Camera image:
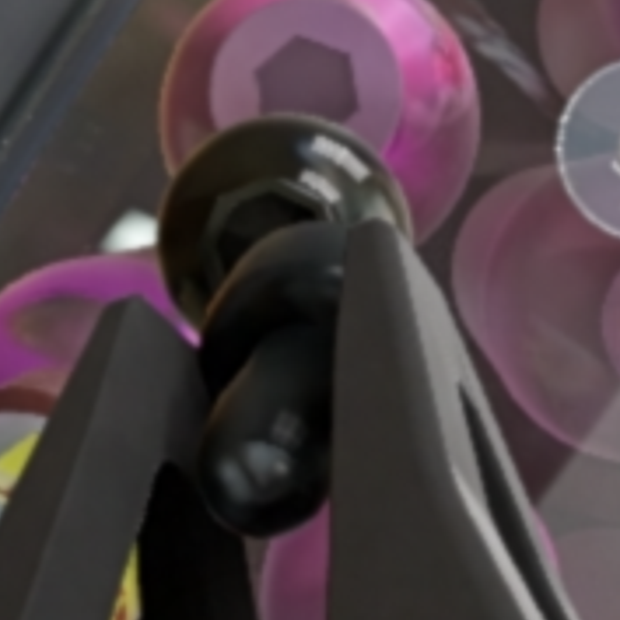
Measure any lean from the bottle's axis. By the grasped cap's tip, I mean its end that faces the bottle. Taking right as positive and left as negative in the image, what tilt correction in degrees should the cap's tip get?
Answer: -9°
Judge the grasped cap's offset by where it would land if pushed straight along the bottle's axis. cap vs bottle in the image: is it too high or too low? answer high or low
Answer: low
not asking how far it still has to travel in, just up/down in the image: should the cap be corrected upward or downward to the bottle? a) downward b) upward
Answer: b
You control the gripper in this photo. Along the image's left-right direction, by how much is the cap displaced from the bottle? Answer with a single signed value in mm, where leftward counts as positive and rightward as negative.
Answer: -8.1 mm
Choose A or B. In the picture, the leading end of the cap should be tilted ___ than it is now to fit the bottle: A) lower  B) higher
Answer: A
